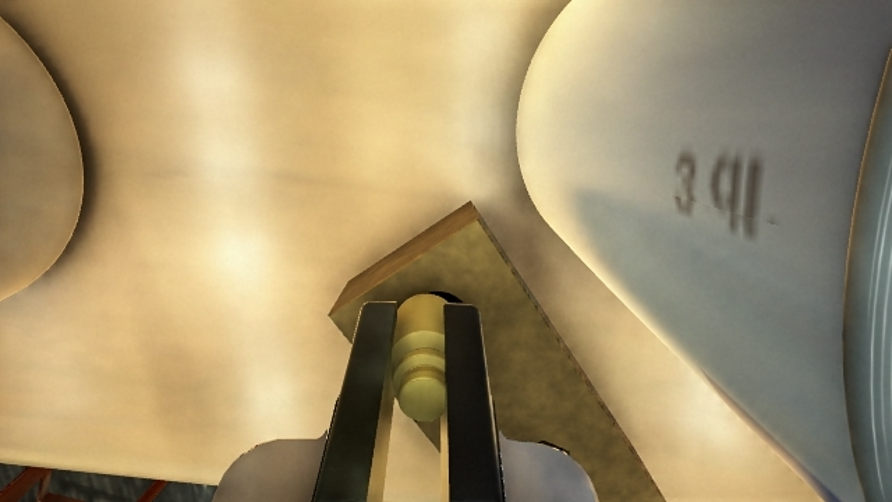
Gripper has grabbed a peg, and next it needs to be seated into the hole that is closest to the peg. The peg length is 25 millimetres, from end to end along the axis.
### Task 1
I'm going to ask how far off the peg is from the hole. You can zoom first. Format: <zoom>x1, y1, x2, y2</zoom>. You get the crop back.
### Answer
<zoom>320, 220, 510, 410</zoom>
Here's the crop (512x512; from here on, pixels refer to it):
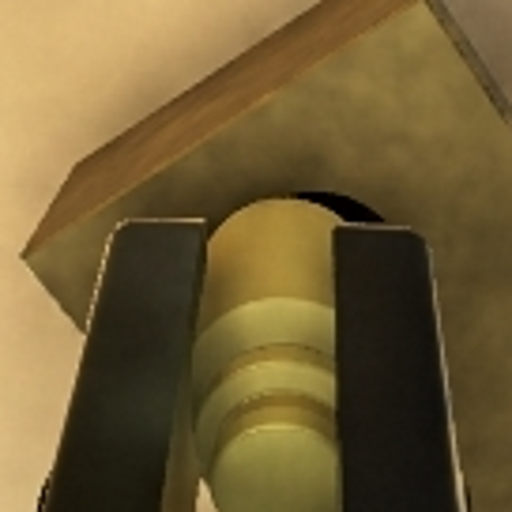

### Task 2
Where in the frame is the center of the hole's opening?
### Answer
[316, 280]

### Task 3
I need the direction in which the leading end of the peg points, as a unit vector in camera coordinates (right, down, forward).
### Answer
[-0.02, -0.33, 0.95]

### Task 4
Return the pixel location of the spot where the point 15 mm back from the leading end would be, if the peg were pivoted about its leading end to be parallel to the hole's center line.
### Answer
[277, 370]

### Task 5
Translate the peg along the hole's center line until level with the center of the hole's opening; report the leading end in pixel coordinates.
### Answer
[286, 254]

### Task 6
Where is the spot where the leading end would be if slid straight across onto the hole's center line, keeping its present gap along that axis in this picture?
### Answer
[316, 298]

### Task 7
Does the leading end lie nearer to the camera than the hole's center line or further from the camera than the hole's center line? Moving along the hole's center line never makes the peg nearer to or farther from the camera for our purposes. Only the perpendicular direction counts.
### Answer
nearer

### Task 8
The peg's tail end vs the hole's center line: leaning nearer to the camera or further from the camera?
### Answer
further

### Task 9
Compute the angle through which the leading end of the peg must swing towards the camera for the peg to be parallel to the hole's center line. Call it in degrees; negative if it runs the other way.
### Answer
-2.9
